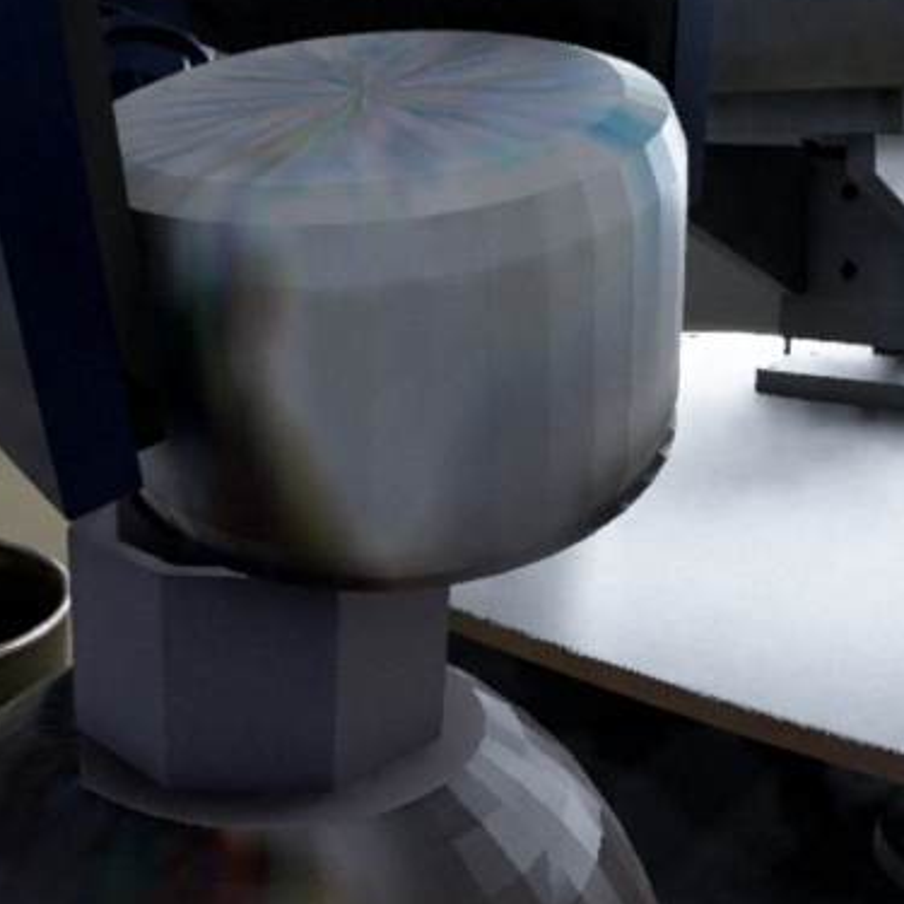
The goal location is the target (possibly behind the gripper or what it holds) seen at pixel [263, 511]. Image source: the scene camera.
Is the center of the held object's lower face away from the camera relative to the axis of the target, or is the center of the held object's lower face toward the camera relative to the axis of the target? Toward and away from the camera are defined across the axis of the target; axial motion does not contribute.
toward
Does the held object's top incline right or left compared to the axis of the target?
left
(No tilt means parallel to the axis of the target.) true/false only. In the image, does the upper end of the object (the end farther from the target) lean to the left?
true
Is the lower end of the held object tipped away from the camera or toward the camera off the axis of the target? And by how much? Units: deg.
away, 20°
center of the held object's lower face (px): [393, 404]
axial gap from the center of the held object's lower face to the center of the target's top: 9.8 mm
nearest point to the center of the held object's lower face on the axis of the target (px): [262, 370]
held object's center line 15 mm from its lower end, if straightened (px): [393, 138]
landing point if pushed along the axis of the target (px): [390, 566]
